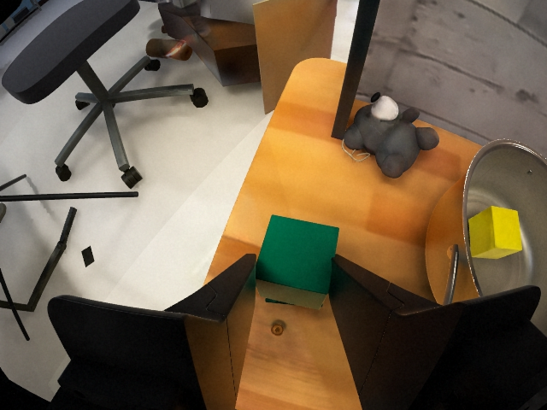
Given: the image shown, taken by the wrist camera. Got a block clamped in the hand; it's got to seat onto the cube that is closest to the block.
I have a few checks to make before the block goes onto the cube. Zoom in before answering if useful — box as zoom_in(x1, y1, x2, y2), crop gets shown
zoom_in(240, 220, 360, 340)
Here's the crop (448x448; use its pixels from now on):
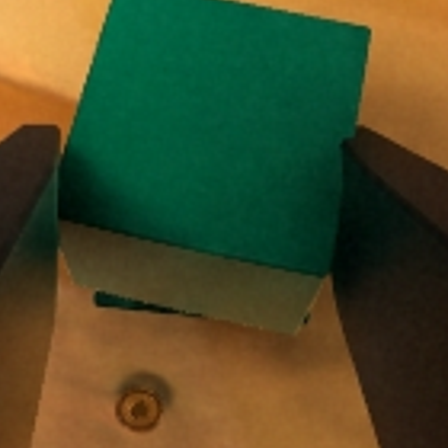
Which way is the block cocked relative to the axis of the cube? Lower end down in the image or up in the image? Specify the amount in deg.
13 deg down
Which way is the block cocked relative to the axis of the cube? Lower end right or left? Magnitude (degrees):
0 deg
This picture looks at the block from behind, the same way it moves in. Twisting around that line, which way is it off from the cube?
Clockwise.
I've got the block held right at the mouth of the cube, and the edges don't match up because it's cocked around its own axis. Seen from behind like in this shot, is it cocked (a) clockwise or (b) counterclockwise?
a
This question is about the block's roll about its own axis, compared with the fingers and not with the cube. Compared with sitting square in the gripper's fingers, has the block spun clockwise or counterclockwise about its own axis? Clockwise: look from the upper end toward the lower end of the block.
clockwise
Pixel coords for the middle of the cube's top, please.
(211, 210)
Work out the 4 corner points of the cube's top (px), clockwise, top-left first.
(116, 94), (326, 114), (309, 327), (90, 305)
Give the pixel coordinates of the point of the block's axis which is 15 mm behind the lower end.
(212, 165)
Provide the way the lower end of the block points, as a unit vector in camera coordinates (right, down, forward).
[0.05, 0.56, 0.83]
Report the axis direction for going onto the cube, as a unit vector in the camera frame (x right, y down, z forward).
[0.05, 0.36, 0.93]
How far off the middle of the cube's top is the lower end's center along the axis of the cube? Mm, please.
Hard to tell when looking along the axis: roughly 1 to 15 mm. A look from the side would help.
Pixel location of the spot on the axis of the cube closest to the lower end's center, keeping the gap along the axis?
(213, 206)
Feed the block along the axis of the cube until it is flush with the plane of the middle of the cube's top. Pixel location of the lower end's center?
(207, 211)
